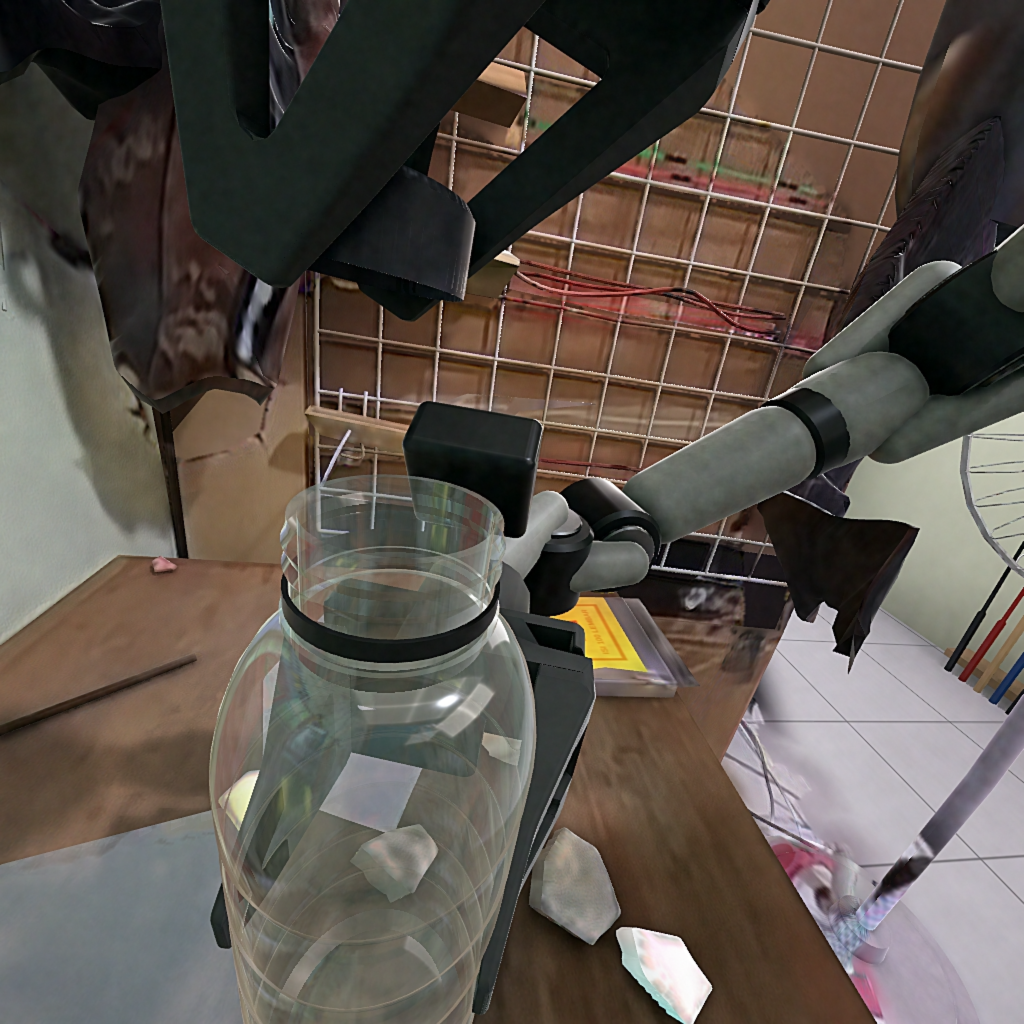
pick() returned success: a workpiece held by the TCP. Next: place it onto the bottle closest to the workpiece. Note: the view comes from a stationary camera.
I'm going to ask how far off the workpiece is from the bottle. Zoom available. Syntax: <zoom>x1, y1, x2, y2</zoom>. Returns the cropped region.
<zoom>10, 0, 600, 590</zoom>
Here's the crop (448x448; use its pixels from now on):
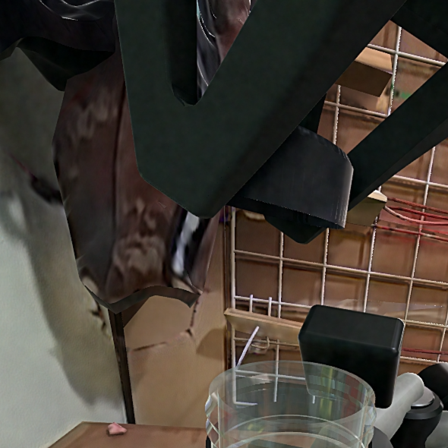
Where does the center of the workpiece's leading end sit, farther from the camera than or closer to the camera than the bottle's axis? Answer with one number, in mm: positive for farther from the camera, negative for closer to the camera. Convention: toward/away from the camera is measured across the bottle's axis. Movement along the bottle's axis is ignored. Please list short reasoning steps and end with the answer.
Bottom at (261, 209), bottle at (297, 387)
Gap along the axis ≈ 36.2 mm
Pushed straight on, it lands at (258, 357)
Its miss has a component of 27.8 px farther from the camera
Scale that way ≈ 1.46 px/mm
Offset = 27.8 / 1.46 = 19.0 mm
So: 19.0
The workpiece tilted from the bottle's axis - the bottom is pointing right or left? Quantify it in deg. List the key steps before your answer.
Bottom at (261, 209)
10 mm back along its center line: (265, 160)
If it were straight, that would be at (262, 158)
The difference has a component of 3.2 px right
At about 4.86 px/mm, that's 3.2 / 4.86 = 0.7 mm
Its top leans asin(0.7 / 10) = 4° that way, so its bottom points left
So: 4 deg left
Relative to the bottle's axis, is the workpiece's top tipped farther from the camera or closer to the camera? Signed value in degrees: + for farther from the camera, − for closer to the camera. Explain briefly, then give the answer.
If it were straight, the workpiece would be seen about 92° from end-on
It's seen about 94° from end-on
Its top leans 94 - 92 = 2° farther from the camera, so its bottom points closer to the camera
So: 2
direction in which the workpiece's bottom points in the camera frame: [-0.20, 0.92, 0.32]
